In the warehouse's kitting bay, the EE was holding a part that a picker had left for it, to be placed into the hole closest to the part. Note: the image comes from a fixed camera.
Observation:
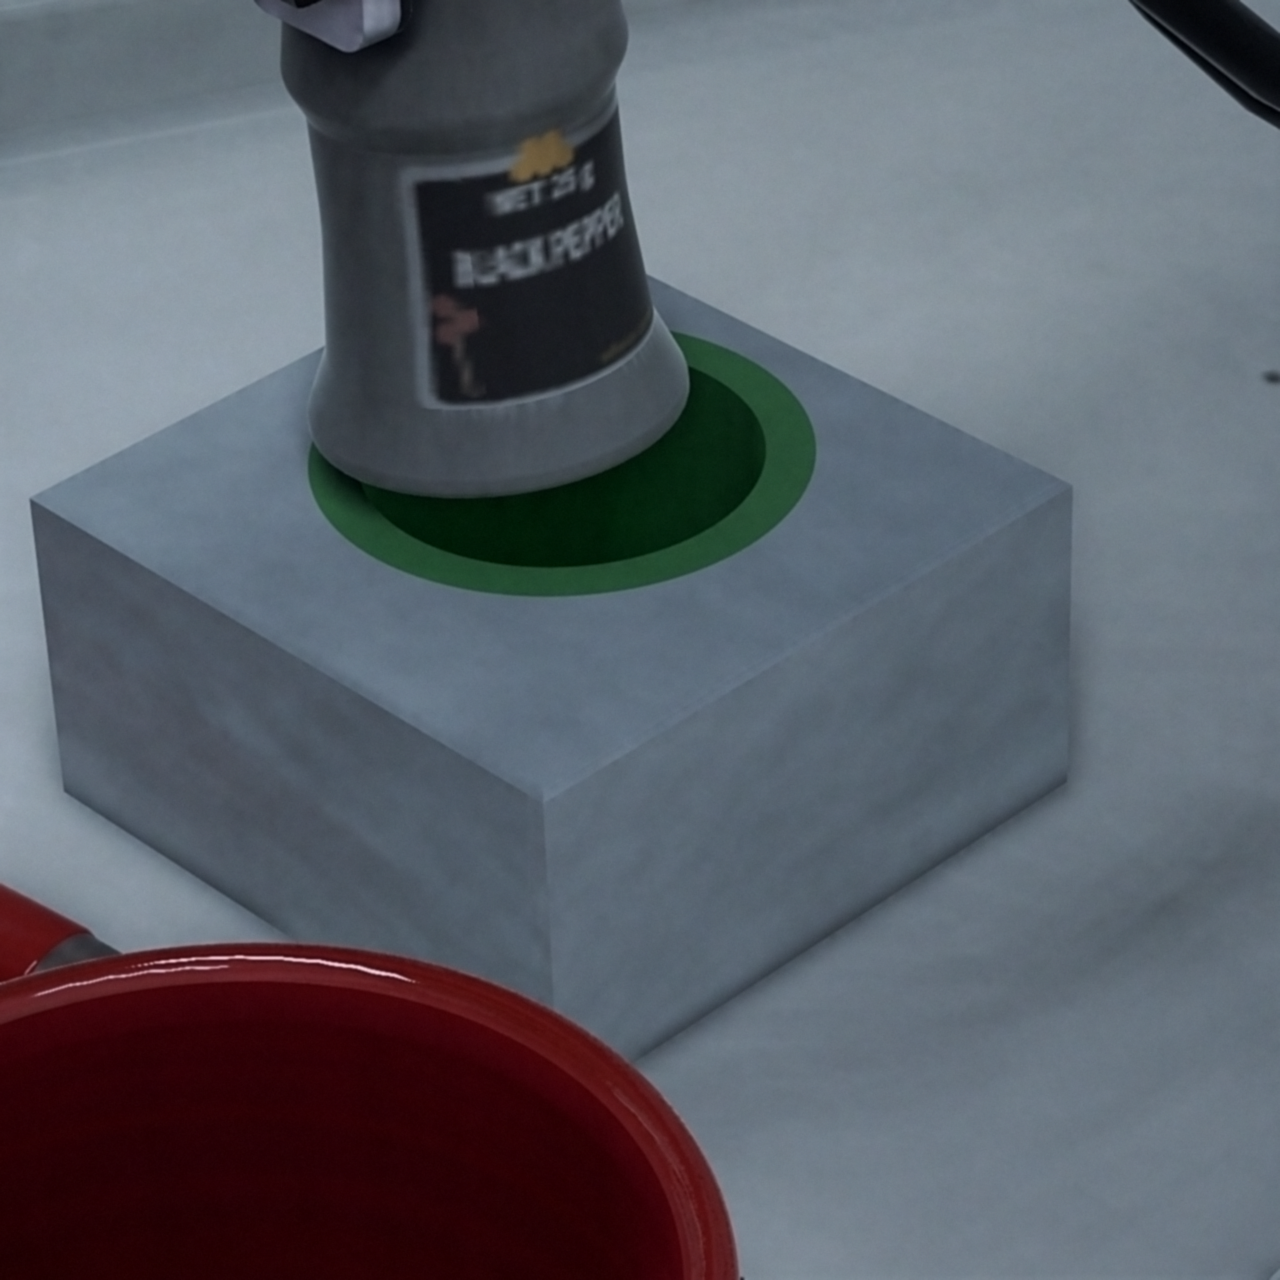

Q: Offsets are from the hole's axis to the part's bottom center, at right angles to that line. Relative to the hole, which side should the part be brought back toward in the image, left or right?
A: Right
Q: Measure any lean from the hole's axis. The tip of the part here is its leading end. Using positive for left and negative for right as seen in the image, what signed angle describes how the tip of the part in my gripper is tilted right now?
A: -4°
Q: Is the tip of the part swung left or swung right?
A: It's swung right.
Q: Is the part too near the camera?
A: No
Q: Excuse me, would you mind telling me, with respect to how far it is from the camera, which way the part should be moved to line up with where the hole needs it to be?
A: Nearer the camera
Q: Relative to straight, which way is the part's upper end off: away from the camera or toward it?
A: Its upper end is off away from the camera.
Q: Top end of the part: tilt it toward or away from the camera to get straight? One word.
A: toward
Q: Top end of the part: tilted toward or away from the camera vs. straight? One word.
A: away
